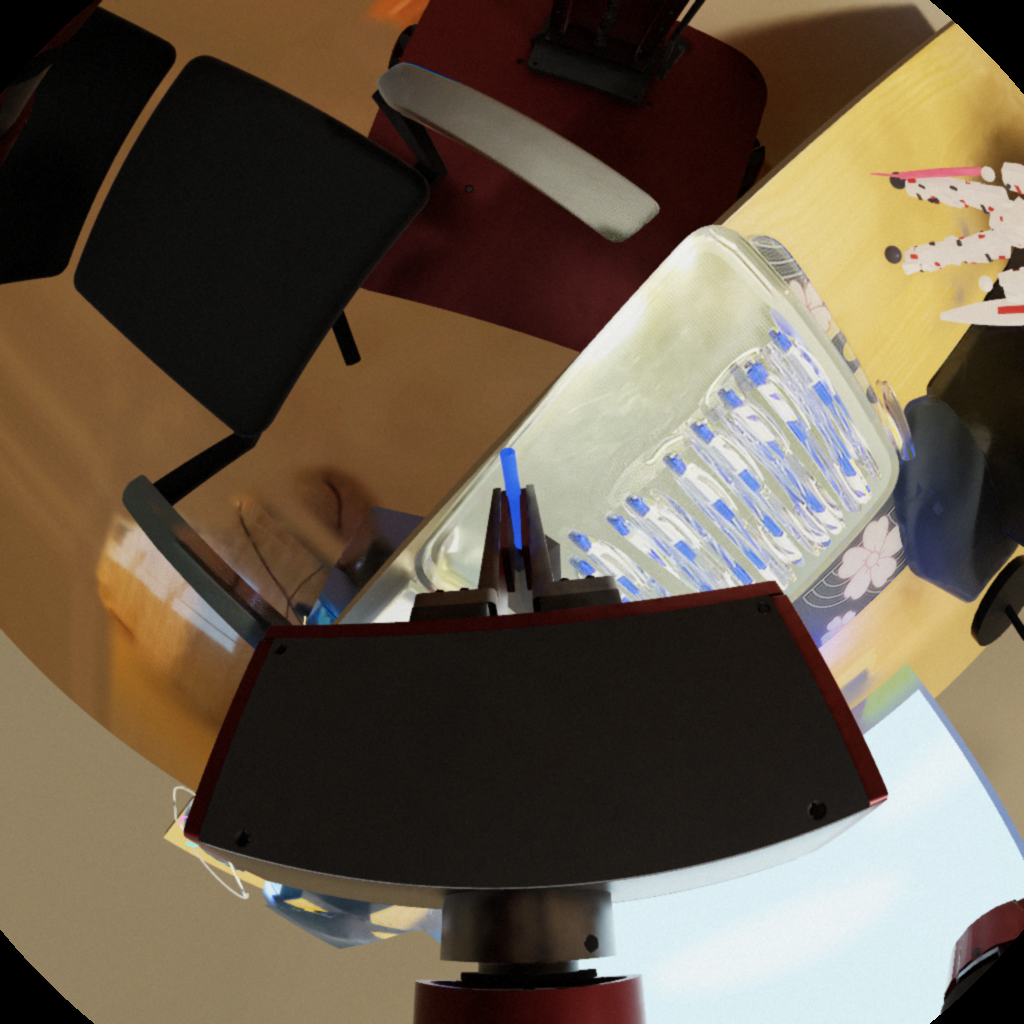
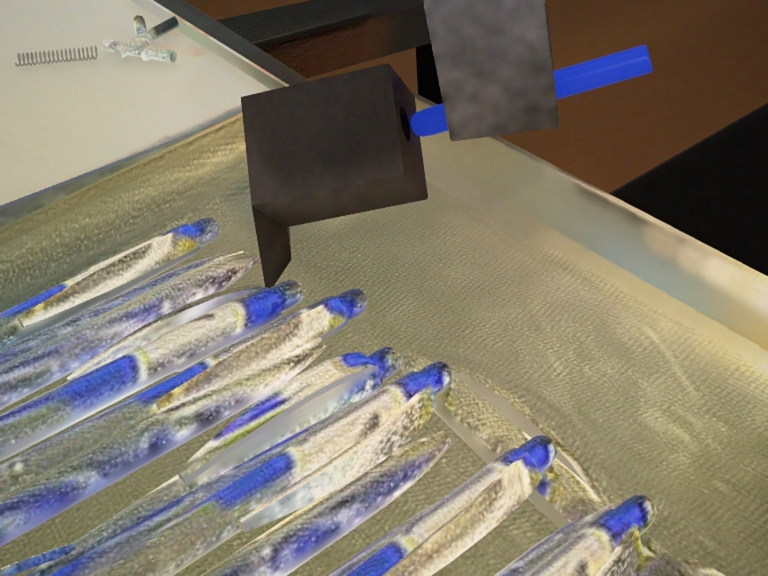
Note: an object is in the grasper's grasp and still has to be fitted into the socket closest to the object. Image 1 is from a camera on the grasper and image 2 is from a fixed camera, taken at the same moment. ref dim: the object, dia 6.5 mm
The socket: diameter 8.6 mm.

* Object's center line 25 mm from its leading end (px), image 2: (515, 96)
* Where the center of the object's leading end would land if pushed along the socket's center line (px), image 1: (521, 547)
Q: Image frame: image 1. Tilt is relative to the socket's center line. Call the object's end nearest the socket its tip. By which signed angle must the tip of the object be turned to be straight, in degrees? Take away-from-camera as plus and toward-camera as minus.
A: -4°
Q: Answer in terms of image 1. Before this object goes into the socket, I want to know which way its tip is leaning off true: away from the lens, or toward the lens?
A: Away from the lens
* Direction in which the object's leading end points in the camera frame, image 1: [0.11, 0.72, 0.68]
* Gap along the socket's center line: 1 mm
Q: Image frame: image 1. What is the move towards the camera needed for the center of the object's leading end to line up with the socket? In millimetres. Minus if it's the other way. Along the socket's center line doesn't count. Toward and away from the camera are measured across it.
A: 2
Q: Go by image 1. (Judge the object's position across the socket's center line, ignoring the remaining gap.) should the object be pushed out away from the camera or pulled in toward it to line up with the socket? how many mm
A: pulled in toward the camera, 2 mm
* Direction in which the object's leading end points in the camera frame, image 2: [-0.93, 0.23, 0.27]
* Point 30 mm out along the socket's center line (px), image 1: (521, 501)
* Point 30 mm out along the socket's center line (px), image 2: (531, 96)
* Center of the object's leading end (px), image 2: (412, 126)
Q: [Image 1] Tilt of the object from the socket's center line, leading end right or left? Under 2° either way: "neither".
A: neither
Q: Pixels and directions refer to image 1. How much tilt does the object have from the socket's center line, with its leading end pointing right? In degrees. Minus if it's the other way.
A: 1
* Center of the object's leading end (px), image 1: (521, 546)
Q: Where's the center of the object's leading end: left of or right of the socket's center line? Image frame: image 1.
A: Left
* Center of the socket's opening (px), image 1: (526, 550)
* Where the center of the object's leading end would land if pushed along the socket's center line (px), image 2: (408, 127)
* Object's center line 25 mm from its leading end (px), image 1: (515, 508)
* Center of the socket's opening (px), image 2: (405, 123)
